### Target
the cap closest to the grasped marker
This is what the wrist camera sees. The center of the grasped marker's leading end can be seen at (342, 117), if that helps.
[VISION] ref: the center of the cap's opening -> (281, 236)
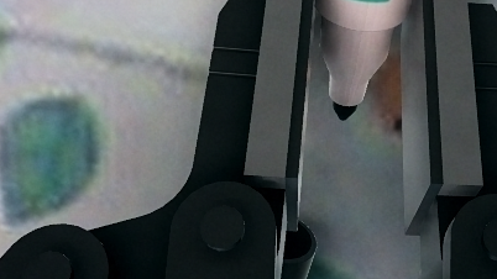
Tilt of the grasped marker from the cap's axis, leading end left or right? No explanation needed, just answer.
Right
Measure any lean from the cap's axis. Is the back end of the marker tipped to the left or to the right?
left
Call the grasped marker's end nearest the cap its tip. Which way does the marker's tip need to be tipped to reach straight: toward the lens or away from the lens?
Toward the lens, by 15.3°.
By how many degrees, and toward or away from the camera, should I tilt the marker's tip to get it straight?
15.3 degrees, toward the camera.
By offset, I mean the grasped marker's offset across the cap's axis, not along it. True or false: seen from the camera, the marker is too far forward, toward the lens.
False
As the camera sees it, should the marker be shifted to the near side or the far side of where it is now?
the near side
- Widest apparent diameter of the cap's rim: 62 px
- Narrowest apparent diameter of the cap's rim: 41 px
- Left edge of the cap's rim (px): (251, 227)
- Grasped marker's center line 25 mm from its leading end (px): (360, 9)
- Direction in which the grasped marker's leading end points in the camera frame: [-0.13, 0.74, 0.66]
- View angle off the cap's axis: 50.3 degrees
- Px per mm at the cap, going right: 4.9
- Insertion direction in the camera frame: [-0.28, 0.85, 0.44]
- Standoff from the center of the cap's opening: 29.3 mm
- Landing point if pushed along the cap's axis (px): (305, 234)
